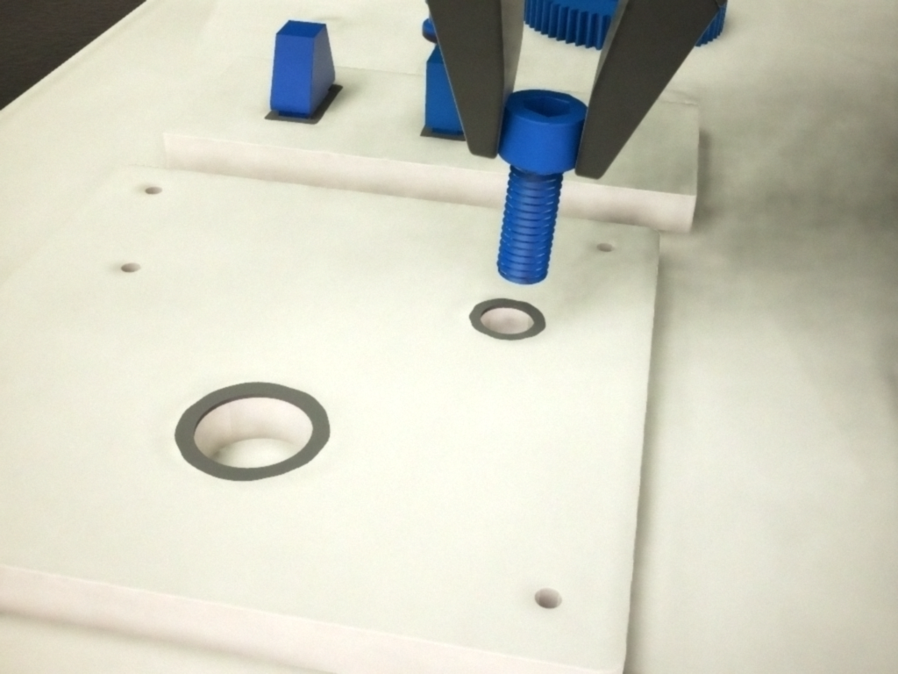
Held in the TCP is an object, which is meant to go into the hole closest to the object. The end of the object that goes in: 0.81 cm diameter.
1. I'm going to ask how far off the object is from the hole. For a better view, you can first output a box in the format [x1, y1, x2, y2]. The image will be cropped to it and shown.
[240, 90, 660, 510]
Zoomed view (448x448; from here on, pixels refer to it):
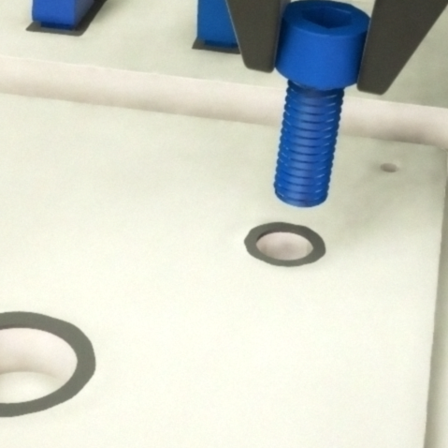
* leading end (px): (300, 192)
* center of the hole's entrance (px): (284, 243)
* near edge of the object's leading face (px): (299, 207)
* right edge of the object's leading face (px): (327, 196)
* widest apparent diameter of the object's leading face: 55 px
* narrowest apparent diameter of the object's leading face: 28 px
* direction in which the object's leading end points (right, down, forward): [-0.09, 0.82, 0.56]
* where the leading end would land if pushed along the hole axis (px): (294, 265)
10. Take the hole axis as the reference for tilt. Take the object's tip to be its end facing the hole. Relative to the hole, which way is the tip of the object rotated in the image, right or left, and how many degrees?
Left, 3 degrees
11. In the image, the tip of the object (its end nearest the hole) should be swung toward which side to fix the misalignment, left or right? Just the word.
right
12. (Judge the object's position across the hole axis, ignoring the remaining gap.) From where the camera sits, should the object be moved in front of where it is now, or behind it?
behind
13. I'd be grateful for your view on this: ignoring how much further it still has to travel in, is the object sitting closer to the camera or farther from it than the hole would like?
closer
